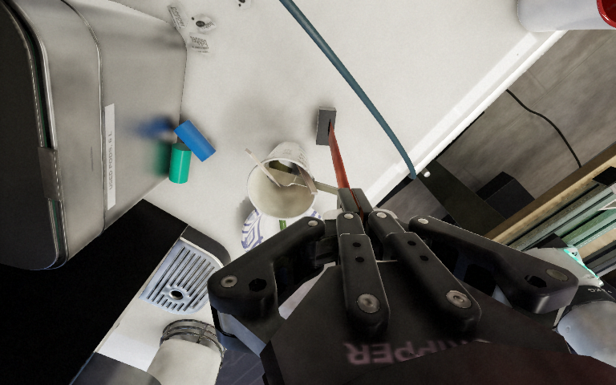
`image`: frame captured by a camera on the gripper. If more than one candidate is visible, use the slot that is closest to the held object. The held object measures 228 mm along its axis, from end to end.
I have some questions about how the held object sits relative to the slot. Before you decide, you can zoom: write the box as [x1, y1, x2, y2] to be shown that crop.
[260, 100, 360, 200]
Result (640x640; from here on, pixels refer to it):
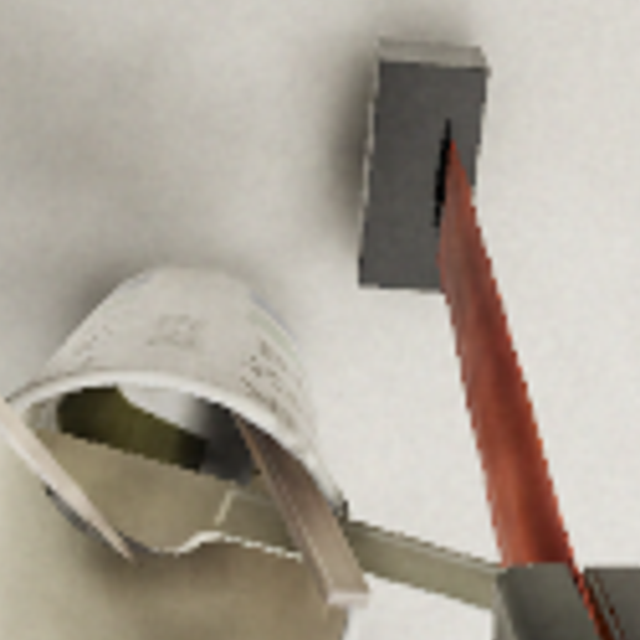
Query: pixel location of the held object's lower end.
(445, 200)
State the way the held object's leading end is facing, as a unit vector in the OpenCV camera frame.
[0.01, -0.46, 0.89]
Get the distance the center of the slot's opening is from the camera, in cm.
38.2 cm
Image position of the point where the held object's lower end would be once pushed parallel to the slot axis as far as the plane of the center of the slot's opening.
(439, 172)
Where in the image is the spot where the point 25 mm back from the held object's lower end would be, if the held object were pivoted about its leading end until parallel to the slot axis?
(452, 233)
